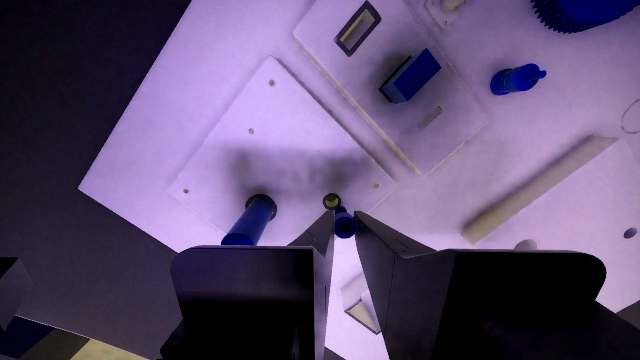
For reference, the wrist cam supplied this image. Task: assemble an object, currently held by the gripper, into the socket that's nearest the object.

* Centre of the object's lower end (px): (340, 211)
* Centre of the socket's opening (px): (331, 201)
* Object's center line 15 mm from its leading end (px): (342, 219)
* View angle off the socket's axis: 25°
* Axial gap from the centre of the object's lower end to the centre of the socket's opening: 1.4 mm
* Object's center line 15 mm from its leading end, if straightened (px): (343, 222)

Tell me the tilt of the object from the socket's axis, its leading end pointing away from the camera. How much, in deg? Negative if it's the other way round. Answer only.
9

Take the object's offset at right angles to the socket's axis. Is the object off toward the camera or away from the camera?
away from the camera

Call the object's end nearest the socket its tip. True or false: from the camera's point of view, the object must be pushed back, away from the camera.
False
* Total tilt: 9°
